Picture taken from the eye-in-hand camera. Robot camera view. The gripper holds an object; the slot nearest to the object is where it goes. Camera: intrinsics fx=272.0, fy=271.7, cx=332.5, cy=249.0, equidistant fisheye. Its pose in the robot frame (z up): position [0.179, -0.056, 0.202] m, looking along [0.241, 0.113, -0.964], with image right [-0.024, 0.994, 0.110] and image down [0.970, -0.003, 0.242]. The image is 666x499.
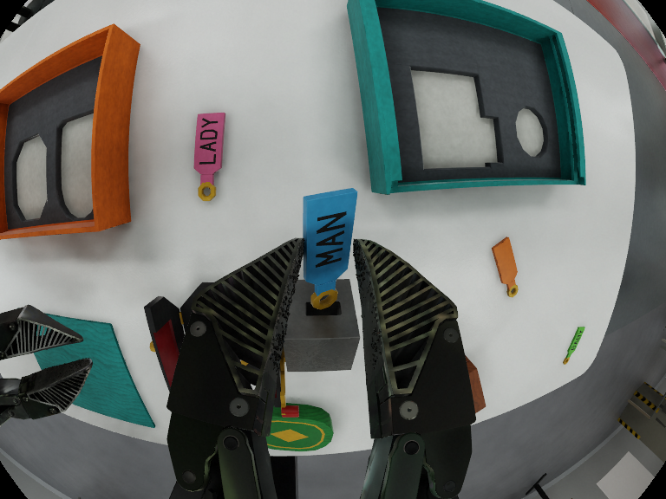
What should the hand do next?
Roll the object 22 deg clockwise, as seen from its back end. Then push it straight in.

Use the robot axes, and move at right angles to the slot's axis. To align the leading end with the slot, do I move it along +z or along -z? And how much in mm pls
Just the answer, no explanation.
+z, 0.5 mm

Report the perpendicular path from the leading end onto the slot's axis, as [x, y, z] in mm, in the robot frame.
[0.2, -0.3, 0.5]

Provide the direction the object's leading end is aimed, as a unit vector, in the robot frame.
[0.91, 0.00, -0.42]

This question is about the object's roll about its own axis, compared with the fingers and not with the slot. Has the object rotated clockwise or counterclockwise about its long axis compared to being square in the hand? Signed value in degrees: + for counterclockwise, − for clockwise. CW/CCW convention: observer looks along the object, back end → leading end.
28

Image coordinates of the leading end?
(323, 306)

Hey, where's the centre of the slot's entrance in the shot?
(323, 308)

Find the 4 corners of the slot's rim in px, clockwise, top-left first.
(304, 302), (340, 301), (341, 315), (305, 315)

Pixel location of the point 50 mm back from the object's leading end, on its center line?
(328, 229)

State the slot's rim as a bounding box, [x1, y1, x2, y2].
[304, 301, 341, 315]

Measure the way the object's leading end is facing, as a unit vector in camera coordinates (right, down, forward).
[-0.06, 0.78, 0.63]

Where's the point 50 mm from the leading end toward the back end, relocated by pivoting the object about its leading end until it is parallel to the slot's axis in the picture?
(329, 230)

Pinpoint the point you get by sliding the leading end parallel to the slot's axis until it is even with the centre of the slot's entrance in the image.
(323, 307)
